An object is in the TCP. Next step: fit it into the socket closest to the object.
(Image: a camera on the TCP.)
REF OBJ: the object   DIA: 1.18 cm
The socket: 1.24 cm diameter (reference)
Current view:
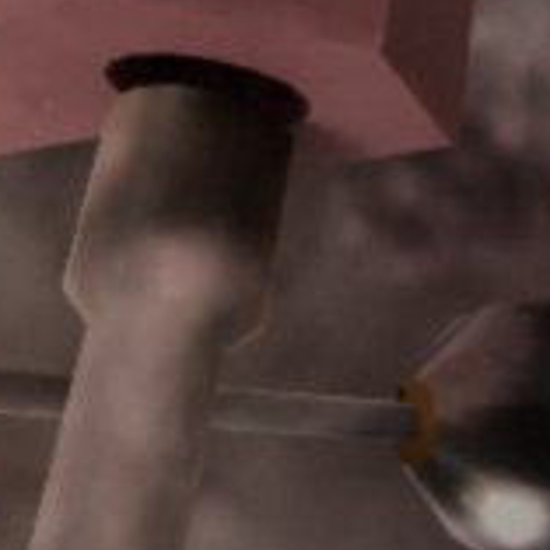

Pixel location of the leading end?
[202, 131]

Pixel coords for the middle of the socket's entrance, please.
[207, 92]

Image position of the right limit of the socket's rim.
[311, 113]

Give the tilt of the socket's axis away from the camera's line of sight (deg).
73

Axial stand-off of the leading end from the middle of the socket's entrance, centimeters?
0.11 cm

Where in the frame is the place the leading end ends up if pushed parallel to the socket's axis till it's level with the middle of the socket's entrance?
[205, 114]

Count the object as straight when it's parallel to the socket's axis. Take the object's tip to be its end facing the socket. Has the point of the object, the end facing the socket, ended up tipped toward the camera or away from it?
Away from it

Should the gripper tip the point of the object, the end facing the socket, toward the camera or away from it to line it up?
Toward the camera

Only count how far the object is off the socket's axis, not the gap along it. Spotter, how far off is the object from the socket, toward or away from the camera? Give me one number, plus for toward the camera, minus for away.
-4.6 mm

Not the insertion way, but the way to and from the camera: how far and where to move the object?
4.6 mm closer to the camera
